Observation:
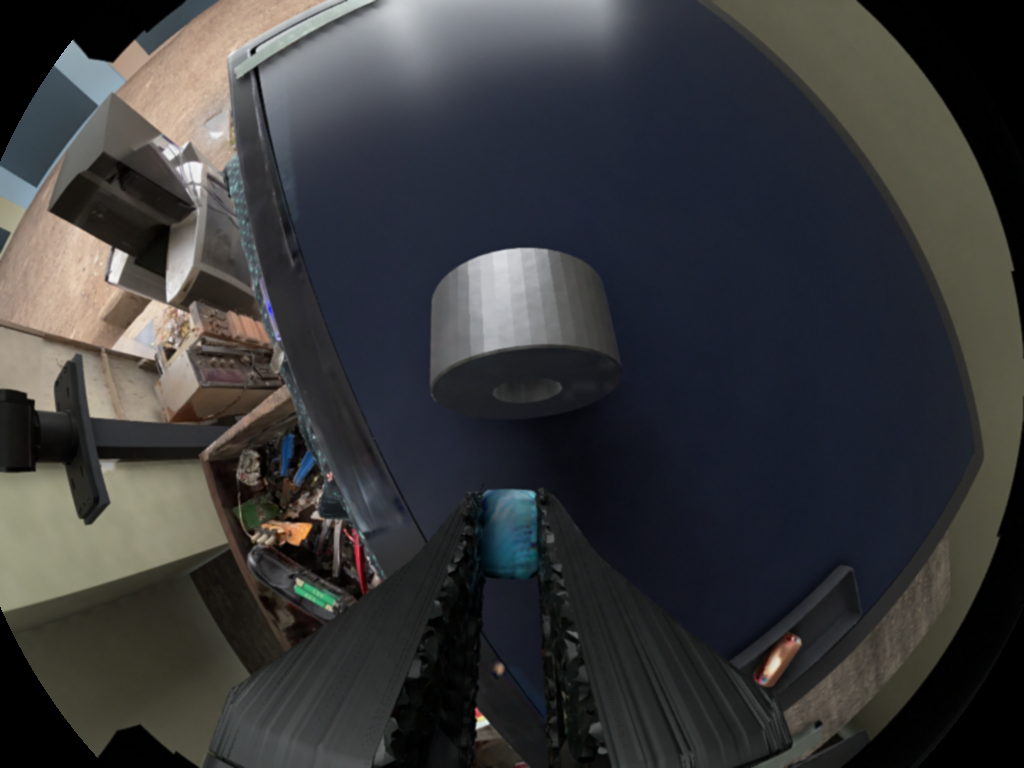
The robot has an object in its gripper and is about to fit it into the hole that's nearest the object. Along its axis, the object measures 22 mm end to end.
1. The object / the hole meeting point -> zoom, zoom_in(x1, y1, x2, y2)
zoom_in(300, 280, 610, 590)
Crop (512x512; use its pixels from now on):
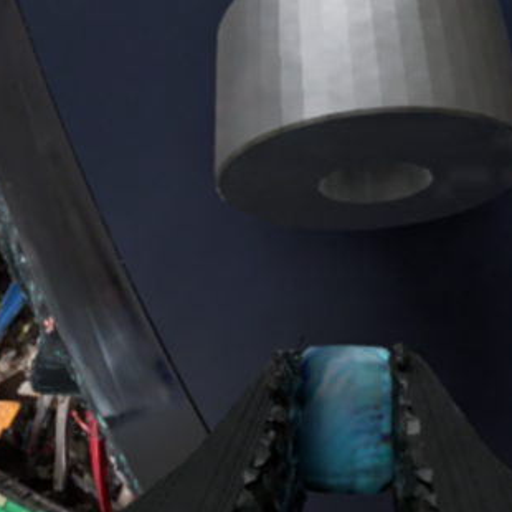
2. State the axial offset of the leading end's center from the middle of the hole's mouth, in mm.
30.0 mm
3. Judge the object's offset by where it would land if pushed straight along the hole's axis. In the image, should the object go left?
No
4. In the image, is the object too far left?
Yes
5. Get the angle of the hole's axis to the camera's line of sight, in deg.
69°
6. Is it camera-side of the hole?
Yes.
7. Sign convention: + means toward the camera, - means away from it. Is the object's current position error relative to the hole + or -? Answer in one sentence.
The error is +.
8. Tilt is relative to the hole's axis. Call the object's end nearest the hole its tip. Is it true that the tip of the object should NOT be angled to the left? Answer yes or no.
no
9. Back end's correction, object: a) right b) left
a
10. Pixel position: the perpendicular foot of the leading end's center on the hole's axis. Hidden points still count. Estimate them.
(391, 350)
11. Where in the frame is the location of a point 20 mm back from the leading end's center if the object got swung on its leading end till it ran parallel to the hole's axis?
(358, 476)
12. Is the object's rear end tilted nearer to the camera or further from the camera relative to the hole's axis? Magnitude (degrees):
0°
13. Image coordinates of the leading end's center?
(347, 349)
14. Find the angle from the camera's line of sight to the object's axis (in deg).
84°
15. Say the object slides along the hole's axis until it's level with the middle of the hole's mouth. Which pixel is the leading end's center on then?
(334, 171)
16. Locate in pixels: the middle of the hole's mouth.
(375, 184)
